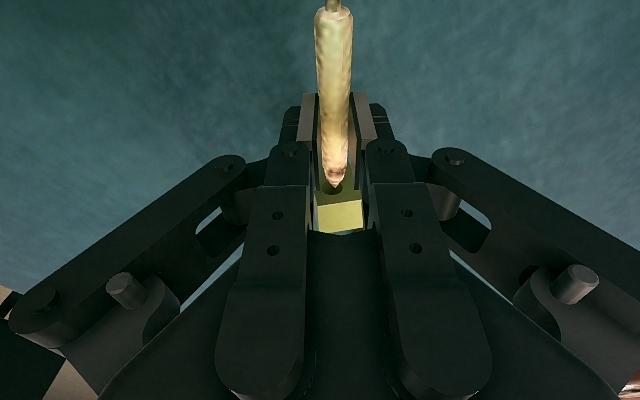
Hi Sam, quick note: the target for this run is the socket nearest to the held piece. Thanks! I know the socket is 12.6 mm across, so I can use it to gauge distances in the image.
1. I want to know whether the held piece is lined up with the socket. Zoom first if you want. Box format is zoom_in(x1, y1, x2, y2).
zoom_in(260, 120, 380, 240)
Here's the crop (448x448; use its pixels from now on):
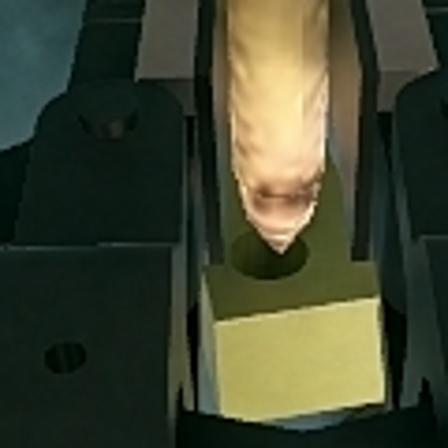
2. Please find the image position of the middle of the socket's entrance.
(268, 253)
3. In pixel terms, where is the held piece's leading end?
(279, 247)
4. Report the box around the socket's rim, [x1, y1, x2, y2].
[228, 227, 308, 280]
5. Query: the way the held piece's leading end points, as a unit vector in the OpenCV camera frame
[0.05, 0.56, 0.83]
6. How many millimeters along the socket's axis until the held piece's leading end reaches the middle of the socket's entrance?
3.0 mm
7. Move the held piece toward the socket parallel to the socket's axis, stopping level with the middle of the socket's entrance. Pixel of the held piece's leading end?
(279, 262)
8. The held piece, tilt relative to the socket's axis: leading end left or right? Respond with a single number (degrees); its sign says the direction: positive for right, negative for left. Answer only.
0
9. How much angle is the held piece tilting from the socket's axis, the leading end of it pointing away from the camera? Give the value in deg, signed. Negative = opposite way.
13
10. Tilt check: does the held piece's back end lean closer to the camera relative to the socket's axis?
Yes
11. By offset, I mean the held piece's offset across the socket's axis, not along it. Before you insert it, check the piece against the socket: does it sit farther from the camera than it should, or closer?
Closer
